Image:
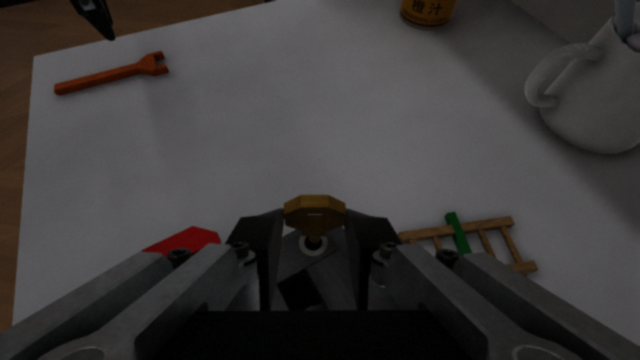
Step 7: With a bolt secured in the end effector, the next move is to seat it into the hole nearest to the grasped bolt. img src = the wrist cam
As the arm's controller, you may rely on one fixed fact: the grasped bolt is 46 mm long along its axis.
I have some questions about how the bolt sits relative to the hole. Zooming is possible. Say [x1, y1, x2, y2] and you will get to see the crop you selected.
[250, 180, 350, 280]
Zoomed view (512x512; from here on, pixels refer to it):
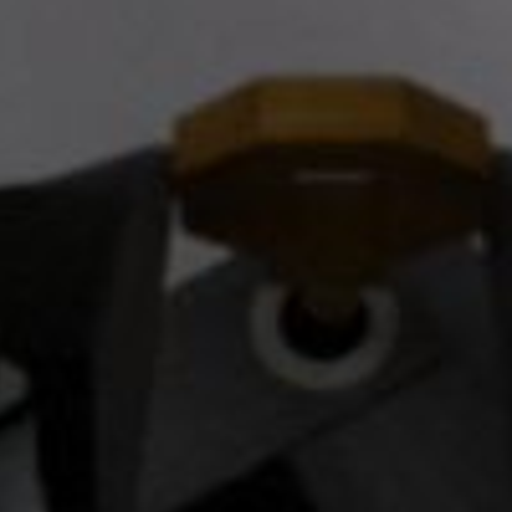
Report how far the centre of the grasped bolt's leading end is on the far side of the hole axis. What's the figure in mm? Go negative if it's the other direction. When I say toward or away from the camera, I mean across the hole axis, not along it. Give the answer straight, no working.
0.4
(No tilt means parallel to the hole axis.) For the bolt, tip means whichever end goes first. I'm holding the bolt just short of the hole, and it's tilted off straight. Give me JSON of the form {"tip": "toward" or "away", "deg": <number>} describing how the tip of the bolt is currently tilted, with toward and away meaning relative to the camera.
{"tip": "away", "deg": 3}
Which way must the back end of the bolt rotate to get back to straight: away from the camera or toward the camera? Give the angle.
Away from the camera, 3°
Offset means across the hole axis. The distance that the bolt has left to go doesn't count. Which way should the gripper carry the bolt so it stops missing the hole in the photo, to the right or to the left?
It should carry it to the left.
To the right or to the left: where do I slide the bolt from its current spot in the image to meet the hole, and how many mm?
To the left, 0.8 mm
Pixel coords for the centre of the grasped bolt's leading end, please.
(331, 308)
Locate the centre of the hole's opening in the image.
(324, 318)
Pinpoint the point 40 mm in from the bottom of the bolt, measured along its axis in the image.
(331, 138)
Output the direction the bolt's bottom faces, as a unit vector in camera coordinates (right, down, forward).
[-0.01, 0.50, 0.86]
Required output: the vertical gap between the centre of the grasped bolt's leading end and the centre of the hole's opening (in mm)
1.6 mm
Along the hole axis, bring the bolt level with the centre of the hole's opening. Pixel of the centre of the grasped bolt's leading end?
(332, 314)
